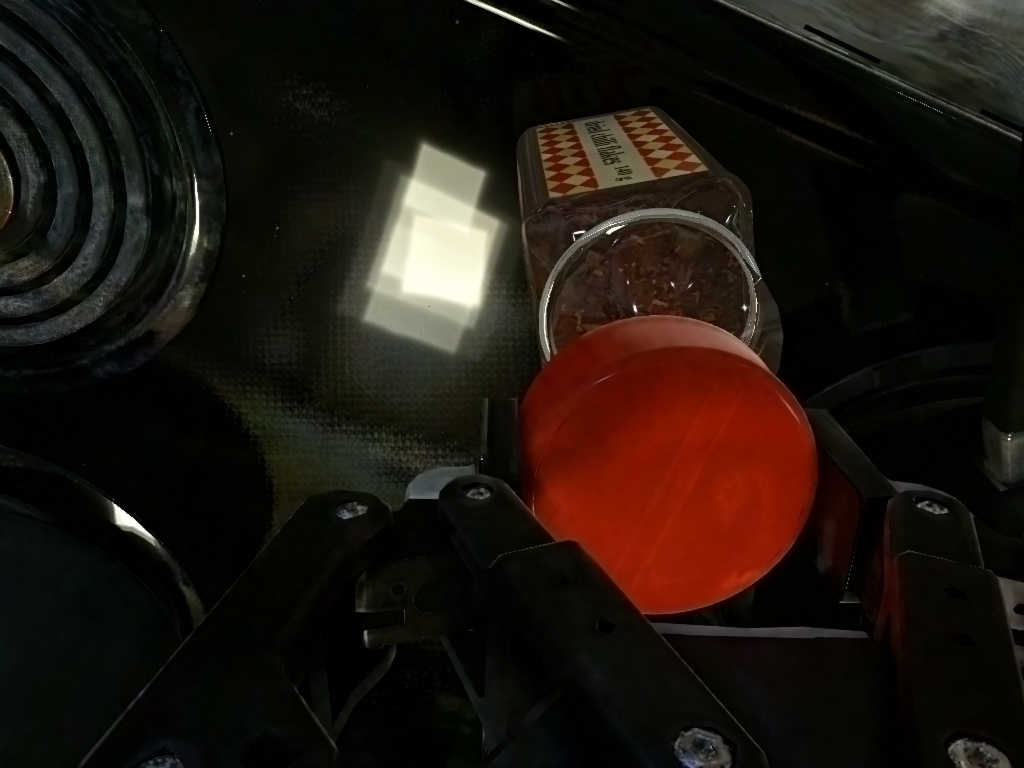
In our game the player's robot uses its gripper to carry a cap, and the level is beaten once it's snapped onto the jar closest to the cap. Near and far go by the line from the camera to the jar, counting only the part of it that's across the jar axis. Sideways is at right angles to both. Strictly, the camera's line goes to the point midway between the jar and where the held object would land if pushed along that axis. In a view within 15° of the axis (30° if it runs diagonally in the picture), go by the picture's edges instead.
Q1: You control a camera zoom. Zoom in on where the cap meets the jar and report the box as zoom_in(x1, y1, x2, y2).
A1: zoom_in(420, 160, 910, 650)
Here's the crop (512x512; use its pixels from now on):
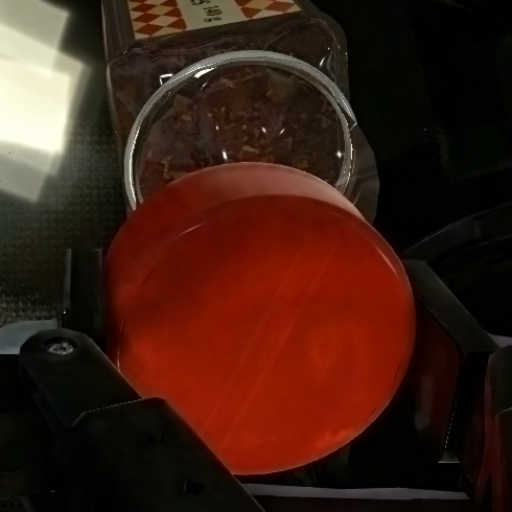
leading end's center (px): [238, 296]
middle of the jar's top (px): [257, 205]
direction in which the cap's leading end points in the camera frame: [-0.05, -0.35, 0.93]
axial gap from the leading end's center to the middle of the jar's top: 15.9 mm
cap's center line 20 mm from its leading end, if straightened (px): [255, 355]
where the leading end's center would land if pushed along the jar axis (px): [226, 257]

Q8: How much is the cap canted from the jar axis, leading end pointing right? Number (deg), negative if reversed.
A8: -5

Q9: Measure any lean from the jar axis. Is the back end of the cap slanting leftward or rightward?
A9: It slants rightward.

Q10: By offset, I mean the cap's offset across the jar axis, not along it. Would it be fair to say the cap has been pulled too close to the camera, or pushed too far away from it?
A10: pushed

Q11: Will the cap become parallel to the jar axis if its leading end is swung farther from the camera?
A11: no
